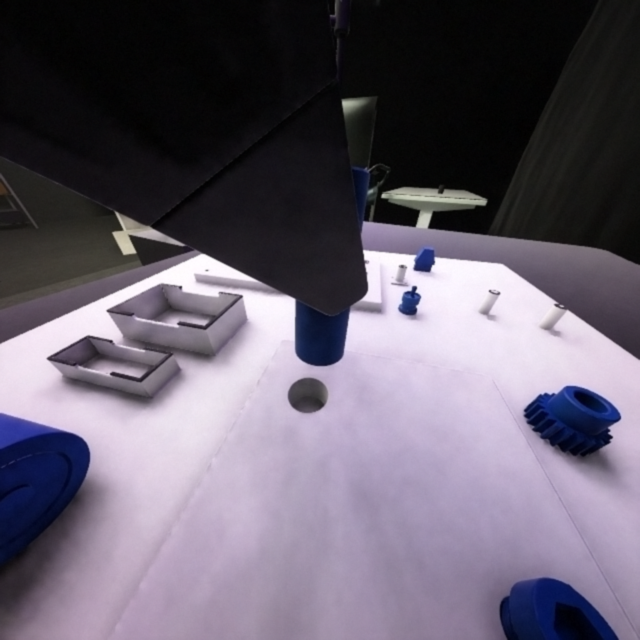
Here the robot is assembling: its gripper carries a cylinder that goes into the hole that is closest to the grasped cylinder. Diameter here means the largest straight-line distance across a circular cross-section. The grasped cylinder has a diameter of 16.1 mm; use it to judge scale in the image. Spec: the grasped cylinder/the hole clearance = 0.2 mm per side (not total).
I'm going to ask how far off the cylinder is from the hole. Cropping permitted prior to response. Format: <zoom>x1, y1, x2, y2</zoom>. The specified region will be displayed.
<zoom>240, 270, 430, 460</zoom>
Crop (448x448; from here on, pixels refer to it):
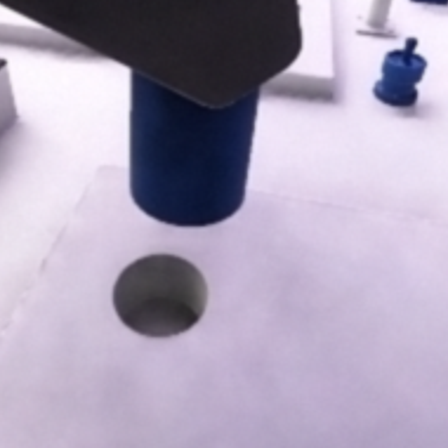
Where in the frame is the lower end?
(187, 190)
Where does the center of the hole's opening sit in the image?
(160, 292)
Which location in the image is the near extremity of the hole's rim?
(159, 337)
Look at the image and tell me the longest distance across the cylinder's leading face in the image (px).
114 px
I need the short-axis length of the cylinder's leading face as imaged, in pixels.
71 px
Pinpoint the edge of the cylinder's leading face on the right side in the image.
(244, 192)
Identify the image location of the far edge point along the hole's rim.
(162, 253)
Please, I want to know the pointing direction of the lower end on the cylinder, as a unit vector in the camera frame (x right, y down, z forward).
[-0.06, 0.87, 0.49]
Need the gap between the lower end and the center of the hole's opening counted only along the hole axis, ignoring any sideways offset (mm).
27 mm
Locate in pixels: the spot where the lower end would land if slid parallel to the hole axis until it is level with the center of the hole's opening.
(182, 305)
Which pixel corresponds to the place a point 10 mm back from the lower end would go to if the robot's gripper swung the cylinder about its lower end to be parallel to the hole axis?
(189, 133)
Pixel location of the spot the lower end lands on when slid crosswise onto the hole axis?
(160, 176)
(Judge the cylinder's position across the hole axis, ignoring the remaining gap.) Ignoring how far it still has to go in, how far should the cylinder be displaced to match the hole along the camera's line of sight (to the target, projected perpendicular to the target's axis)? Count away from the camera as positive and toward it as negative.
+3 mm
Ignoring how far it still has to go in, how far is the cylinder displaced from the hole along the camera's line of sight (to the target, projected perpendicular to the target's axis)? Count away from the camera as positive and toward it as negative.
-3 mm
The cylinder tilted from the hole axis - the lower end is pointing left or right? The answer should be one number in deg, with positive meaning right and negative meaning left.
-2
